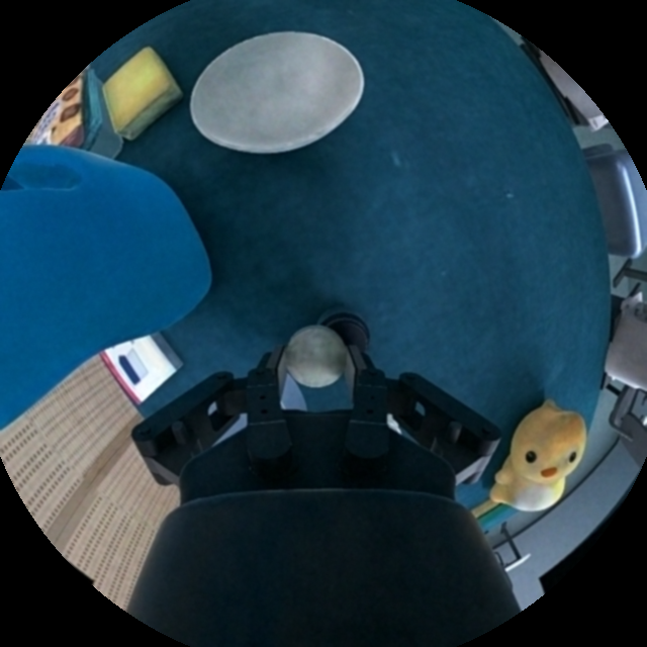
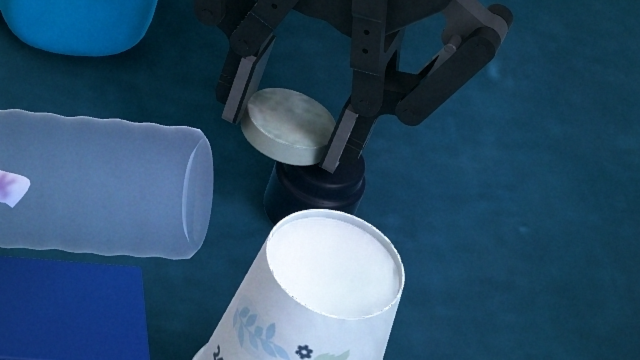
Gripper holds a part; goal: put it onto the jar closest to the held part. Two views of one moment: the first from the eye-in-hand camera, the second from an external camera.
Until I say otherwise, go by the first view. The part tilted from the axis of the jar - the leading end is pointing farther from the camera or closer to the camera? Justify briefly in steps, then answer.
Leading end at [316, 354]
10 mm back along its center line: [316, 358]
If it were straight, that would be at [315, 360]
The difference has a component of 2.0 px closer to the camera
At about 1.42 px/mm, that's 2.0 / 1.42 = 1.4 mm
Its rear end leans asin(1.4 / 10) = 8° that way, so its leading end points farther from the camera
So: farther

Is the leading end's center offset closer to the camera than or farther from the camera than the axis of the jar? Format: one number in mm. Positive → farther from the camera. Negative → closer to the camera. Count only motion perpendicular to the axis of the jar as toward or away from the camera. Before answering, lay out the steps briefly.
The first view: leading end at [316, 354], jar at [344, 344]
The second view: leading end at [285, 135], jar at [327, 157]
Let g be the gap along the axis, d the offset away from the first view's camera, and s the offset to the right in the first view
s ≈ -20.1 mm
In the first view it looks 1.3 mm out along the axis: 0.39 g + 0.91 d + 0.14 s = 1.3
In the second view it looks 2.0 mm out along the axis: 0.73 g - 0.68 d + 0.01 s = 2.0
Solving: g = 5.2 mm, d = 2.3 mm
So: 2.3
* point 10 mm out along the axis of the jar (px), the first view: [346, 350]
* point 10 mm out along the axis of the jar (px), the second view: [333, 140]
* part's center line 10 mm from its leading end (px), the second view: [292, 117]
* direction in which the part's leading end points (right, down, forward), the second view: [-0.32, 0.75, 0.58]
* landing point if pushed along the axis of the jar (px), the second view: [282, 143]
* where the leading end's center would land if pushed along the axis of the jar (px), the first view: [316, 351]

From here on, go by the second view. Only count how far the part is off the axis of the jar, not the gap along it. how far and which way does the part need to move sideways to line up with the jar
20.1 mm right

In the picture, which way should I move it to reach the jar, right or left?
right
